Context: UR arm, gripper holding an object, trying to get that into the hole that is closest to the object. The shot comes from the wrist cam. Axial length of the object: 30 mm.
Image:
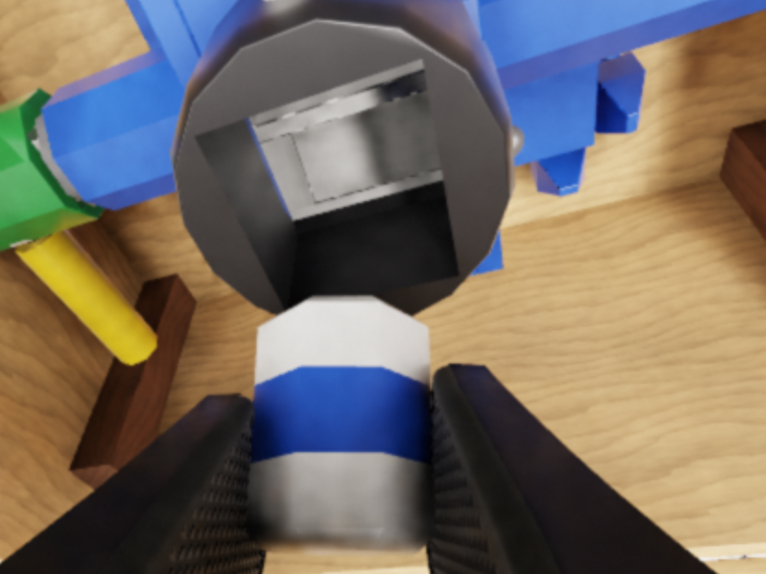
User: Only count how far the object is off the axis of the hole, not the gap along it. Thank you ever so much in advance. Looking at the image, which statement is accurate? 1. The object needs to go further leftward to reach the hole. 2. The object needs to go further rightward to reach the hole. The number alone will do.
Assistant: 1
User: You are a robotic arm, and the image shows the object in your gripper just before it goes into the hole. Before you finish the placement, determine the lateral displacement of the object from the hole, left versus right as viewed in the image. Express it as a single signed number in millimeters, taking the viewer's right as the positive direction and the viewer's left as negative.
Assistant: +1 mm
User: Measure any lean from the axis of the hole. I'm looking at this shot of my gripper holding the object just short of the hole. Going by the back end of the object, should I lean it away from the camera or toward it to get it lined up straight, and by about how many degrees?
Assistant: Toward the camera, 20°
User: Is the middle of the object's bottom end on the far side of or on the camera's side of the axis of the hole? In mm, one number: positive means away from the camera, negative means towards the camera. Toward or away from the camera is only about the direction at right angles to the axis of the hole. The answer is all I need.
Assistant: 10
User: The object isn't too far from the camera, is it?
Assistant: Yes, it is.
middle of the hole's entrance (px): (340, 213)
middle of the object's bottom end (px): (343, 329)
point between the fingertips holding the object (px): (343, 457)
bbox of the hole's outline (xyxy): [192, 57, 460, 314]
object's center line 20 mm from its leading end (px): (341, 471)
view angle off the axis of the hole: 33°
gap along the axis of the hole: 12 mm
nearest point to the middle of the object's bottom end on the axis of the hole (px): (335, 267)
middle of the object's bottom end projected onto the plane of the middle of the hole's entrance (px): (346, 275)
